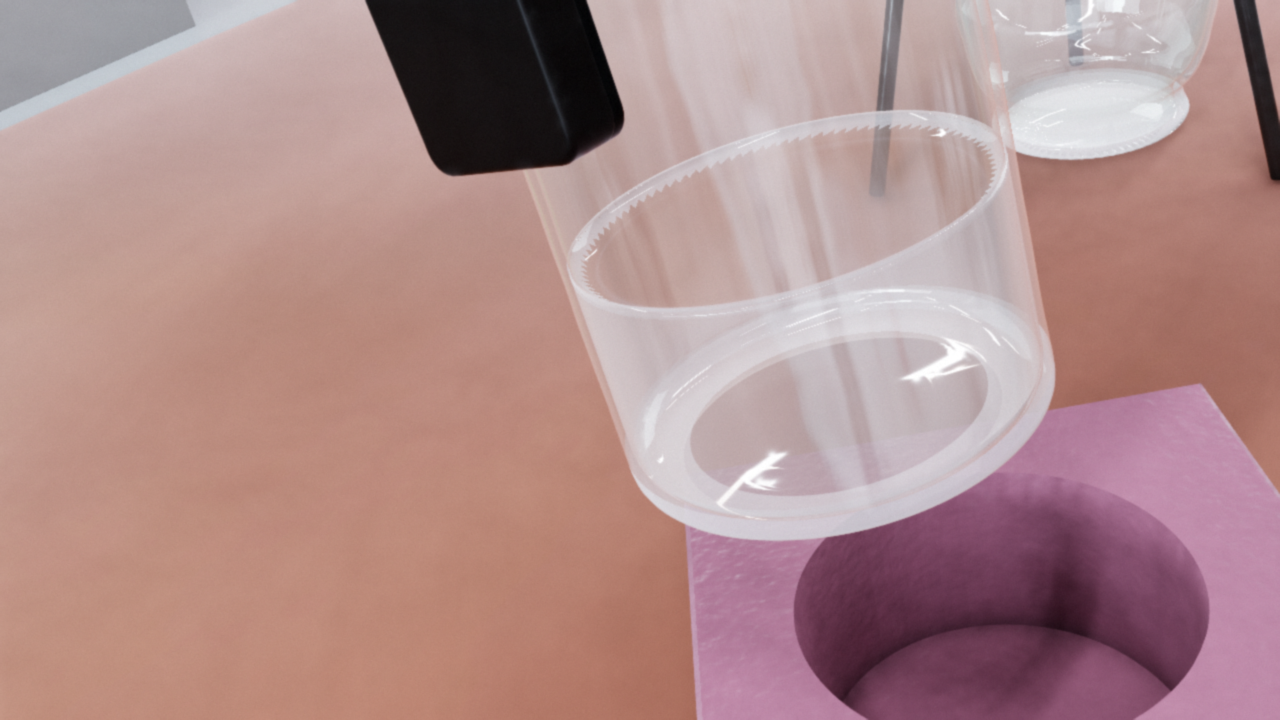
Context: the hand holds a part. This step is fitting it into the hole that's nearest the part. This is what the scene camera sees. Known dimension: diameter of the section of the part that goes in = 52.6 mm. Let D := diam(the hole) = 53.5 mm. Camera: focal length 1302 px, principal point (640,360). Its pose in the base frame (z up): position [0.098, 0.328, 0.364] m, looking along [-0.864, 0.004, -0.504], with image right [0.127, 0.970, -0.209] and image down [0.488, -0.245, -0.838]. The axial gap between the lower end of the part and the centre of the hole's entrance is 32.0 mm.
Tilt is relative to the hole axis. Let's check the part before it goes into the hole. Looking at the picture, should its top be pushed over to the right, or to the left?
Right

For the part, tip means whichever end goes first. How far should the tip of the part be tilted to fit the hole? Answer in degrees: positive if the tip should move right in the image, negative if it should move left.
-5°

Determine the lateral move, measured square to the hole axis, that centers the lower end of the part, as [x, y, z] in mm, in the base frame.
[2.8, 16.2, 0.0]

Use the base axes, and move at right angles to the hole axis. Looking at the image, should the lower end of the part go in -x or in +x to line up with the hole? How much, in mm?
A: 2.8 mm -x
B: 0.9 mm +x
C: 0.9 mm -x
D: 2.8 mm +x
D

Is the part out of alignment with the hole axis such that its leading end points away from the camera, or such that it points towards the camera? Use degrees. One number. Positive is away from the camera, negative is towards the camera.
-4

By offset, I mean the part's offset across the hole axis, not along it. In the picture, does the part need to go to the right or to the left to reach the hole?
It needs to go to the right.

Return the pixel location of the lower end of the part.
(838,418)

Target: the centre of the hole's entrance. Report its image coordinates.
(992,594)

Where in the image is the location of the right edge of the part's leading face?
(1053,376)

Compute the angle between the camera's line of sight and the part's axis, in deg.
60°

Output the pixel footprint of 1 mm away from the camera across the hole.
5.2

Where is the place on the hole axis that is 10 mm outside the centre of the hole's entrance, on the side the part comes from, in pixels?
(986,537)

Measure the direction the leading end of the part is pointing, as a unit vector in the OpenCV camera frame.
[0.29, 0.86, 0.43]

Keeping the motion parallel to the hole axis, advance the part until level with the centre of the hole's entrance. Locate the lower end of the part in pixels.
(869,610)

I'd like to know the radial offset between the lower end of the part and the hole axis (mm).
16.4 mm
